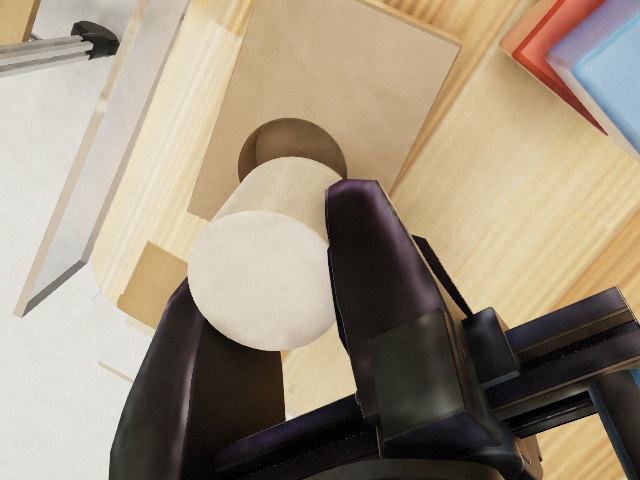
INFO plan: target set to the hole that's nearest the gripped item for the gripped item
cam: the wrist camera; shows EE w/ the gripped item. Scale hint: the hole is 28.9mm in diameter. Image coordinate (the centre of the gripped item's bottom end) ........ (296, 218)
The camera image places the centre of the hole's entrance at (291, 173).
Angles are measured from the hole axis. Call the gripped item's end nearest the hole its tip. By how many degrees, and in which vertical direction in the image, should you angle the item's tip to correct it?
3° down
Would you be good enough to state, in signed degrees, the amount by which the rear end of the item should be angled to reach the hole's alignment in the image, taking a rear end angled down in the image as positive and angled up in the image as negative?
-3°
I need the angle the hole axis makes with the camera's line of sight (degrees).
20 degrees
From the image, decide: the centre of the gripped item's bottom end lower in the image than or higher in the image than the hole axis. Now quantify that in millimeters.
Lower, 2.2 mm
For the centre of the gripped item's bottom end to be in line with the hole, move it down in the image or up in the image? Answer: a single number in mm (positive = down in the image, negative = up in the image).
-2.2
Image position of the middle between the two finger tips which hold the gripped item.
(290, 253)
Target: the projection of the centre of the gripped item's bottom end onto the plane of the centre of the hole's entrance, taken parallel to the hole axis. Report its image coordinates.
(316, 182)
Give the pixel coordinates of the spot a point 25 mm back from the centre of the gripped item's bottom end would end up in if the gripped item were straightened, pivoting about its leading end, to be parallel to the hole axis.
(269, 266)
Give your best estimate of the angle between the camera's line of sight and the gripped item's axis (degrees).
26 degrees
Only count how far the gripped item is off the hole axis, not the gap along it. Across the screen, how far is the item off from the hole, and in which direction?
6.4 mm to the right
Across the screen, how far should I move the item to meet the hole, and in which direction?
6.4 mm to the left
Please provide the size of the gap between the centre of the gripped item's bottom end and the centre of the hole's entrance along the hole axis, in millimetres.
26.1 mm
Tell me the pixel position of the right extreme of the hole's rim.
(347, 176)
